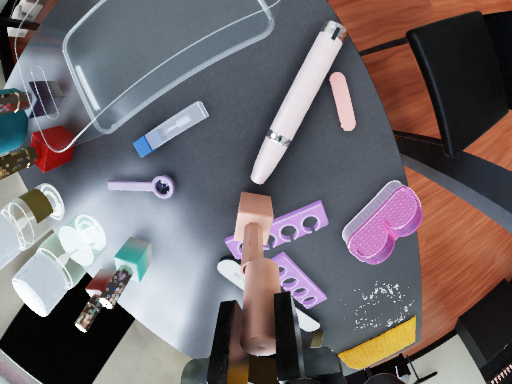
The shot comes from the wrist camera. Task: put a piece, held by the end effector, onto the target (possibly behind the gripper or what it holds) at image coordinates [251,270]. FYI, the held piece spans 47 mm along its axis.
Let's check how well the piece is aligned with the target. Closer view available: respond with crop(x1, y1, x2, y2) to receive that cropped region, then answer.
crop(220, 220, 350, 350)
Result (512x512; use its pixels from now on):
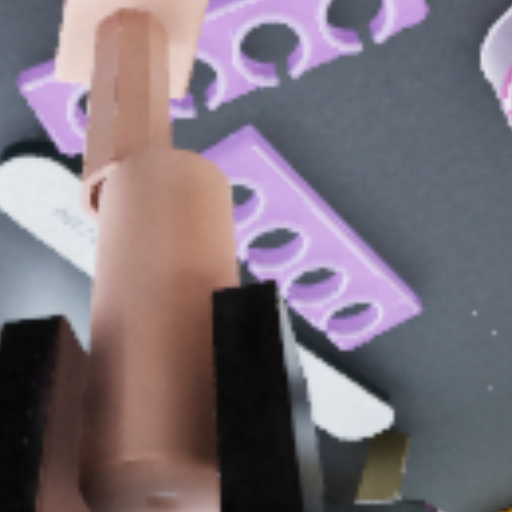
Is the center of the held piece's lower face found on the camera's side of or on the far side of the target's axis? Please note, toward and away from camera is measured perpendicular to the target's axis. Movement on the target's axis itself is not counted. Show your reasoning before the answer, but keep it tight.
Leading end at (166, 199), target at (125, 198)
Gap along the axis ≈ 4.2 mm
Pushed straight on, it lands at (165, 179)
Its miss has a component of 18.9 px towards the camera
Scale that way ≈ 5.2 px/mm
Offset = 18.9 / 5.2 = 3.6 mm
Answer: camera's side
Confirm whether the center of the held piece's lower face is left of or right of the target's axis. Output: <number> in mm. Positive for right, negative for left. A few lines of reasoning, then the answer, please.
Leading end at (166, 199), target at (125, 198)
Gap along the axis ≈ 4.2 mm
Pushed straight on, it lands at (165, 179)
Its miss has a component of 40.0 px right
Scale that way ≈ 7.11 px/mm
Offset = 40.0 / 7.11 = 5.6 mm
Answer: +5.6
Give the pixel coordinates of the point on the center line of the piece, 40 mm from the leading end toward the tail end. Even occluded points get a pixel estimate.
(165, 444)
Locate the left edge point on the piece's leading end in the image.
(100, 198)
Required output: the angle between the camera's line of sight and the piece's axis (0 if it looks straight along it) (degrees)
41 degrees
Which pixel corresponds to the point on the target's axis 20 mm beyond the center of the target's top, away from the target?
(123, 303)
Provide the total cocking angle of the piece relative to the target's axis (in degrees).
2 degrees
